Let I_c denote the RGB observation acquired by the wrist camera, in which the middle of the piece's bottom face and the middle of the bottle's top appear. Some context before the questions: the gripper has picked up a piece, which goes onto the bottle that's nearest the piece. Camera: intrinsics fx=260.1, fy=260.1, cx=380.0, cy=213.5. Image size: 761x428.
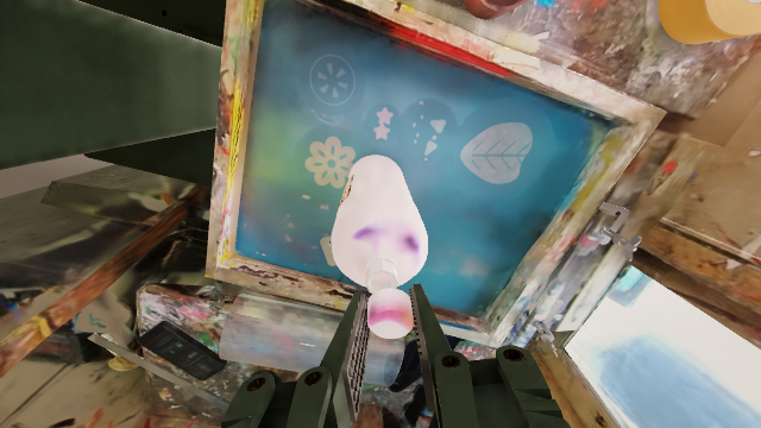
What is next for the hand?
Shift the piece 4 mm left and 5 mm closer to the camera. Then slide it straight on.

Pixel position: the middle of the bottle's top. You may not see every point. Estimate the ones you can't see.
x=381, y=283

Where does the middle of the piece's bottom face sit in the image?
x=389, y=304

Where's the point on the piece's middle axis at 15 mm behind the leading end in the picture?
x=390, y=323

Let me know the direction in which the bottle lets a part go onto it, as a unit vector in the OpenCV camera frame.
[-0.02, -0.41, 0.91]

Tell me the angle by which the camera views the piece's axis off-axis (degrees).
45°

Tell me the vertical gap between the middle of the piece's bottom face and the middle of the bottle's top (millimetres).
15 mm

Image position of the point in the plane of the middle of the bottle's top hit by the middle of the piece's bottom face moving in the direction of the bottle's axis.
x=388, y=288

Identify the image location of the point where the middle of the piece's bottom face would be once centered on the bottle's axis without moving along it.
x=382, y=299

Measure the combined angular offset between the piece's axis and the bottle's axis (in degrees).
2°
